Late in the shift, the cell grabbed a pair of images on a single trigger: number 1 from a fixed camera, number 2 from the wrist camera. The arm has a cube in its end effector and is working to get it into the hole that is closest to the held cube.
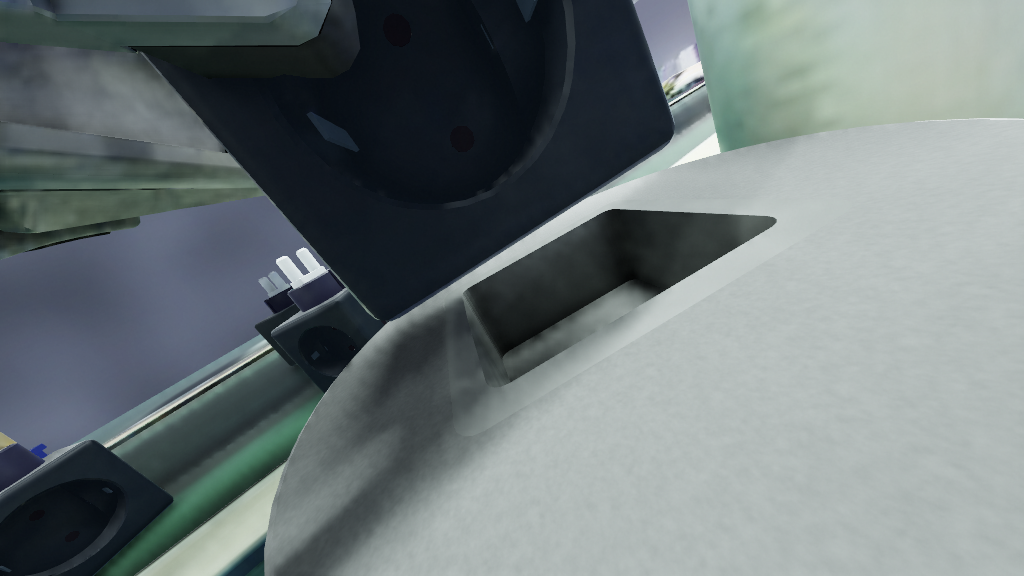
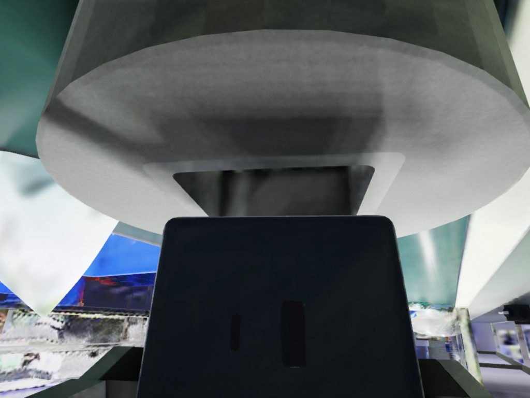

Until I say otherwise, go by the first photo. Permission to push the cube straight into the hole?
No. Tilt the cube's back end 4.6° to the right, pivoting on its leading end. Turn it 4.2° anticlockwise, as seen from its back end. Move the cube 9.6 mm to the right. Then push it straight in.
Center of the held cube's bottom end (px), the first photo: (508, 224)
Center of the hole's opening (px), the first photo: (571, 266)
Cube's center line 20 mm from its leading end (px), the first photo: (461, 146)
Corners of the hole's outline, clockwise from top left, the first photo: (460, 292), (609, 208), (788, 216), (487, 396)
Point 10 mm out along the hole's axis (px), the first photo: (555, 232)
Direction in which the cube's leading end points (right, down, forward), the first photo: [0.51, 0.79, 0.33]
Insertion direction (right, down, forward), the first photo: [0.44, 0.83, 0.34]
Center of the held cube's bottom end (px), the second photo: (278, 245)
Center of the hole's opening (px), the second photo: (278, 205)
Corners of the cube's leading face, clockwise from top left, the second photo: (168, 212), (389, 210), (348, 266), (212, 266)
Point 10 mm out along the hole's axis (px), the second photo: (277, 231)
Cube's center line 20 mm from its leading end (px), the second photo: (278, 310)
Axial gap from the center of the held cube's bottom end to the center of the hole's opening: 17.4 mm
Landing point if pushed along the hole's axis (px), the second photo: (279, 195)
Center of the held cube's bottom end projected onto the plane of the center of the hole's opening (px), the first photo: (538, 283)
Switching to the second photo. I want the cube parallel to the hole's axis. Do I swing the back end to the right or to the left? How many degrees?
0.7° left
